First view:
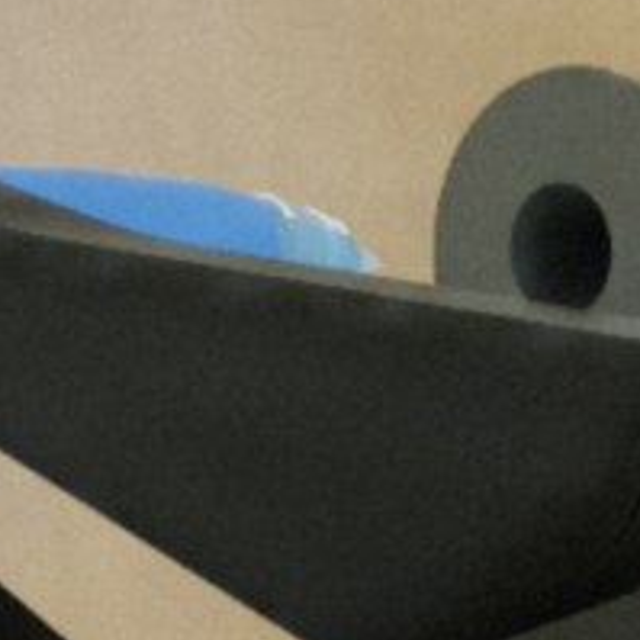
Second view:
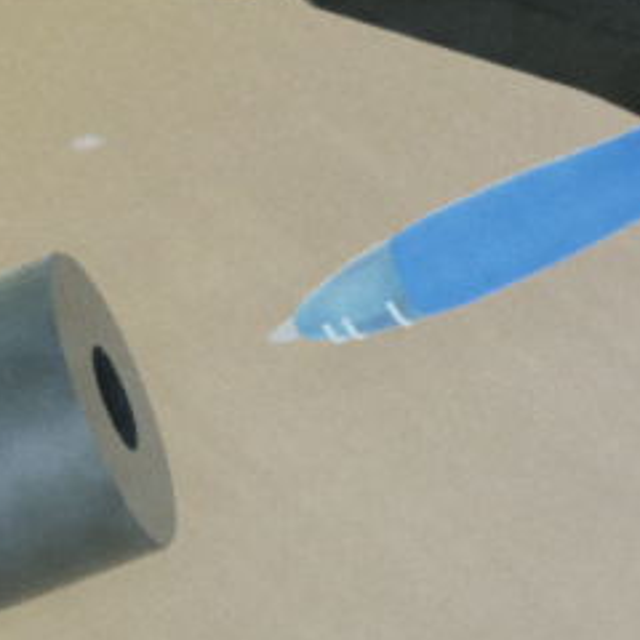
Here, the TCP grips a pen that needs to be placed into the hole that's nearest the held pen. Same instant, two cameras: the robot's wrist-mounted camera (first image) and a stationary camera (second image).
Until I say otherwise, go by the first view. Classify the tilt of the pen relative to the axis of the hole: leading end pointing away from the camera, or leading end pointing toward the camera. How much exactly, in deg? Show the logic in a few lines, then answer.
If it were straight, the pen would be seen about 49° from end-on
It's seen about 38° from end-on
Its rear end leans 49 - 38 = 11° toward the camera, so its leading end points away from the camera
=> 11 degrees away
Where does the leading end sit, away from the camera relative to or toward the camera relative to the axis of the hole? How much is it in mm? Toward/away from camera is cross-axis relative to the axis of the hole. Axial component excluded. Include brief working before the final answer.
The first view: leading end at (377, 262), hole at (558, 249)
The second view: leading end at (270, 339), hole at (115, 397)
Let g be the gap along the axis, d the offset away from the first view's camera, and s the offset downward in the first view
s ≈ 2.0 mm
In the first view it looks 16.8 mm out along the axis: 0.65 g + 0.76 d - 0.01 s = 16.8
In the second view it looks 19.5 mm out along the axis: 0.98 g + 0.2 d + 0.07 s = 19.5
Solving: g = 18.5 mm, d = 6.3 mm
=> 6.3 mm away
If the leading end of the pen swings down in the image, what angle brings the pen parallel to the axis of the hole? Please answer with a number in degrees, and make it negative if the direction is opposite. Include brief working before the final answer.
Leading end at (377, 262)
10 mm back along its center line: (306, 258)
If it were straight, that would be at (292, 259)
The difference has a component of 1.2 px up in the image
At about 11.71 px/mm, that's 1.2 / 11.71 = 0.1 mm
Its rear end leans asin(0.1 / 10) = 1° that way, so its leading end points down in the image
=> -1
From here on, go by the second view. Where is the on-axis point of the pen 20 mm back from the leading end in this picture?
(418, 272)
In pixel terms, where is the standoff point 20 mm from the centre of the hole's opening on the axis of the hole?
(273, 336)
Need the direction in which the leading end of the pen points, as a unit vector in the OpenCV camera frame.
[-0.87, 0.42, 0.25]
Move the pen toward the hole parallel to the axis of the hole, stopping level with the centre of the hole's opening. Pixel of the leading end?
(126, 395)
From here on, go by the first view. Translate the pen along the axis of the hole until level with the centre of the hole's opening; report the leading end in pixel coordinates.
(513, 267)
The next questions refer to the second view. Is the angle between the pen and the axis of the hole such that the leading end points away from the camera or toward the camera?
away
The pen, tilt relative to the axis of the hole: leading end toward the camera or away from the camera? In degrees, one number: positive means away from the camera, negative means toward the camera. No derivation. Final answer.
10
